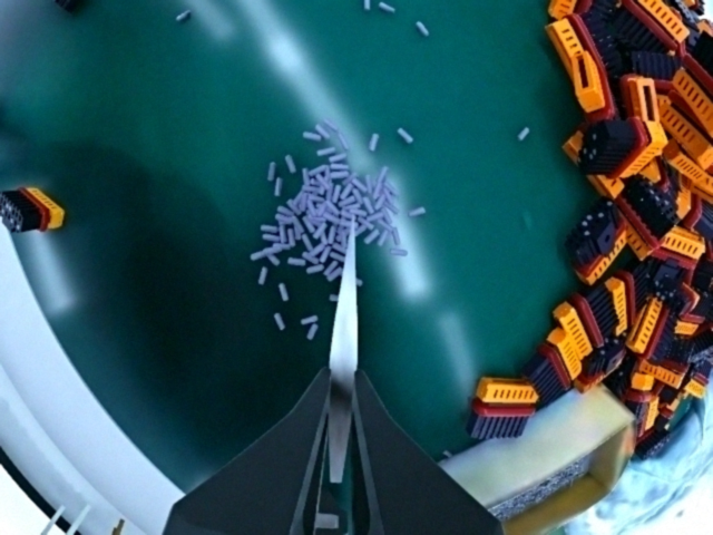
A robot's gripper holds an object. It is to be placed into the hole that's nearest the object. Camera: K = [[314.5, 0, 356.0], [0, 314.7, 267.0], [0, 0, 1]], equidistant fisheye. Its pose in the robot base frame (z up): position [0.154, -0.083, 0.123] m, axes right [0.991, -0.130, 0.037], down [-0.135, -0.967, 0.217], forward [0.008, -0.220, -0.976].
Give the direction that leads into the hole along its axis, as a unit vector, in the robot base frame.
[-0.26, -0.97, 0.00]

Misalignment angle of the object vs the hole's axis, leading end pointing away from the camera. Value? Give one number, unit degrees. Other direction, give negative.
5

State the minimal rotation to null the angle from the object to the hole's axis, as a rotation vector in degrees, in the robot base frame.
[-5, 1, -3]

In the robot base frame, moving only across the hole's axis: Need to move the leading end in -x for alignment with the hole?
yes

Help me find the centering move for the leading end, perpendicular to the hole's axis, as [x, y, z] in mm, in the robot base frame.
[-3.4, 0.9, 4.5]

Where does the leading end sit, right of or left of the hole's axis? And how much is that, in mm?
right, 3.2 mm

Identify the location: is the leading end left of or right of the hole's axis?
right

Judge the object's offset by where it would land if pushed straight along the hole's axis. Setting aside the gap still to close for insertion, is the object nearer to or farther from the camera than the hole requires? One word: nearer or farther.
farther

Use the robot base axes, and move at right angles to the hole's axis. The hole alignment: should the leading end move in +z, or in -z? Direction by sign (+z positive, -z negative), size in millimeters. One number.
4.5

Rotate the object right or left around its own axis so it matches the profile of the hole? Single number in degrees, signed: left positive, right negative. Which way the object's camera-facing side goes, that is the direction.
0

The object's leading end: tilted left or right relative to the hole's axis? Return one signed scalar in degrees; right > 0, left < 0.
3

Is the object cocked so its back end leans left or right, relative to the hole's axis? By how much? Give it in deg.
left, 3°

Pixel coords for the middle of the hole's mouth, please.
[323, 520]

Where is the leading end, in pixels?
[335, 481]

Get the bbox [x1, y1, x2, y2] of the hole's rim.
[310, 513, 336, 528]

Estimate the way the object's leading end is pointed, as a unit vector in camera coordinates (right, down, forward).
[-0.07, 0.95, 0.30]

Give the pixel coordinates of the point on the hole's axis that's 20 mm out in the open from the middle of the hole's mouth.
[326, 501]

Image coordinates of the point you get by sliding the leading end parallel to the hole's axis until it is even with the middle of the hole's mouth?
[330, 514]

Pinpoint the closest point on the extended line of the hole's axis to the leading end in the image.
[328, 487]
